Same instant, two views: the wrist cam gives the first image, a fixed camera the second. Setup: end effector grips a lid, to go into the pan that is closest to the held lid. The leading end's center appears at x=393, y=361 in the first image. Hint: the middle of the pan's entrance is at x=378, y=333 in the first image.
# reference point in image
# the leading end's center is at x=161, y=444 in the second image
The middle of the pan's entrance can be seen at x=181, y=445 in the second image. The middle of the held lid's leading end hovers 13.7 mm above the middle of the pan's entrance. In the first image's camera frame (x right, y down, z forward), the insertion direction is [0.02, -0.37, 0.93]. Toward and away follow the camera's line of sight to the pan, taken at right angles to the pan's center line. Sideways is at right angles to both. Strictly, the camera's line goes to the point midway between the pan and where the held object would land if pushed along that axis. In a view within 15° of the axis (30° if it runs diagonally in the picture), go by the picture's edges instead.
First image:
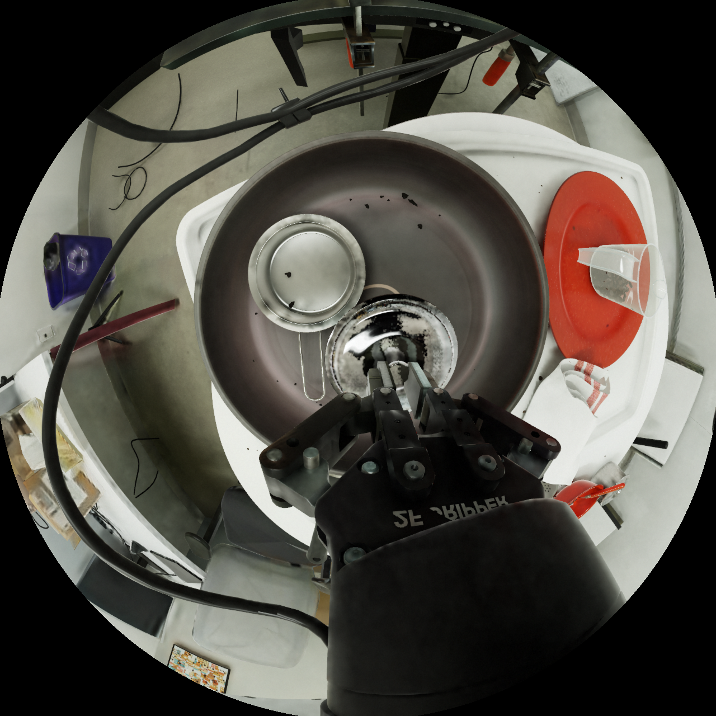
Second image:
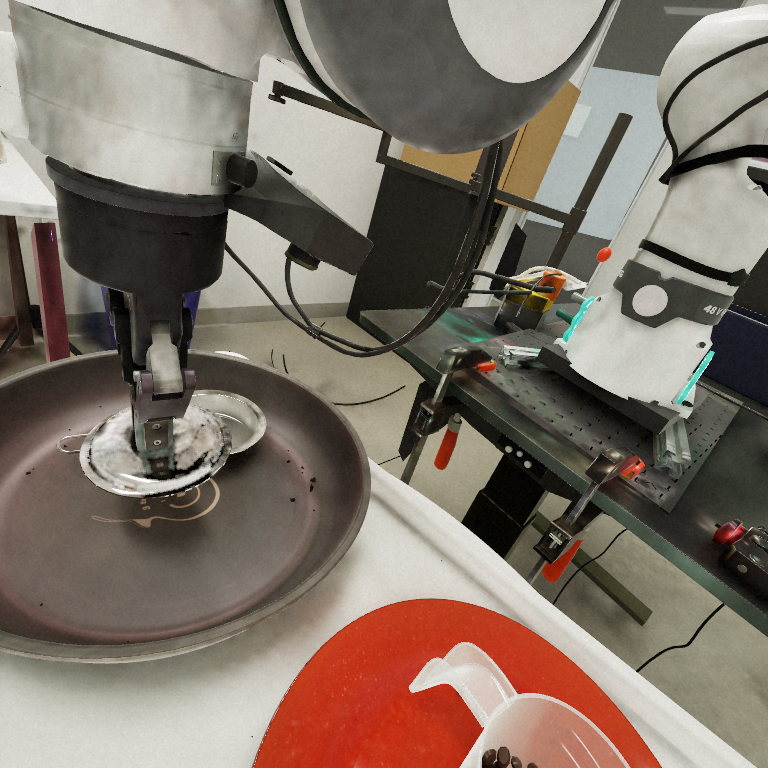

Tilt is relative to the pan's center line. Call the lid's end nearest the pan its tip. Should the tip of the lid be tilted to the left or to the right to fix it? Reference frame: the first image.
The tip should be tilted to the right.
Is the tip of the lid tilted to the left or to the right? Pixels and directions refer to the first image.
The tip is tilted to the left.
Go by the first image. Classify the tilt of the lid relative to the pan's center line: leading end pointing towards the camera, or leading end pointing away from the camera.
Towards
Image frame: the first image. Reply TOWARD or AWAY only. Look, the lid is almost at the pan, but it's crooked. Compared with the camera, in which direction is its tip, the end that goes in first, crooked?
TOWARD
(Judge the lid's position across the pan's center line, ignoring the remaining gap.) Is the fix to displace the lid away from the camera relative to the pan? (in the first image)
No
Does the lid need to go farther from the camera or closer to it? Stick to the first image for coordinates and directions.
Closer to the camera, by 19 mm.
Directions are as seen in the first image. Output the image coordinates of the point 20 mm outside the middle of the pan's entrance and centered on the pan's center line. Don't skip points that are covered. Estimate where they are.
x=379, y=341
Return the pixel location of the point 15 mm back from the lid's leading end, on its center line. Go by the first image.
x=397, y=371
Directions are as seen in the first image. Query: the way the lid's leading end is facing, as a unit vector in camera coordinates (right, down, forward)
[-0.03, -0.45, 0.89]
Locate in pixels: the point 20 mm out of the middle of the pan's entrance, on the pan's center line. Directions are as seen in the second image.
x=182, y=425
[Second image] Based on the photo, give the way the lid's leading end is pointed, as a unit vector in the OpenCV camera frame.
[-0.24, 0.79, 0.56]
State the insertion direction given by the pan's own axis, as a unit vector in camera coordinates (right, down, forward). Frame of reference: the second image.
[-0.28, 0.83, 0.48]
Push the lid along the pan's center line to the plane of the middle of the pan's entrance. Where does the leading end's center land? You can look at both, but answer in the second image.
x=161, y=458
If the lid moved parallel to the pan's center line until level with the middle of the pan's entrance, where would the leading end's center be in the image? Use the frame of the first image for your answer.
x=391, y=354
